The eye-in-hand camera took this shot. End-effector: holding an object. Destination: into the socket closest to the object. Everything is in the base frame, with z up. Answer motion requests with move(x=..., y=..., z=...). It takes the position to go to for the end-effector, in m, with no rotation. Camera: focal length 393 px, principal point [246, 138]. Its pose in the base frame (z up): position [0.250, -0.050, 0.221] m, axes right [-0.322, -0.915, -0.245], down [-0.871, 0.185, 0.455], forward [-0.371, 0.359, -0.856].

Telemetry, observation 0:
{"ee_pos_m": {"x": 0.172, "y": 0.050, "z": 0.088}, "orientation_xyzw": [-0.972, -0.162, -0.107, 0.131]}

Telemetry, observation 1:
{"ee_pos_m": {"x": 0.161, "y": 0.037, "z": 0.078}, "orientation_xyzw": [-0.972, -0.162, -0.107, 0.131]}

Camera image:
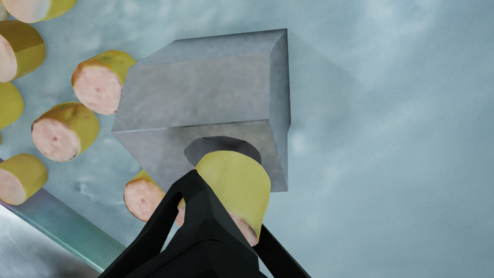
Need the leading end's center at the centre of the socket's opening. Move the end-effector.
move(x=0.165, y=0.045, z=0.068)
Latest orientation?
[-0.972, -0.162, -0.107, 0.131]
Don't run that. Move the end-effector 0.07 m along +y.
move(x=0.161, y=0.107, z=0.078)
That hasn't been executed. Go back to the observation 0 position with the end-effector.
move(x=0.172, y=0.050, z=0.088)
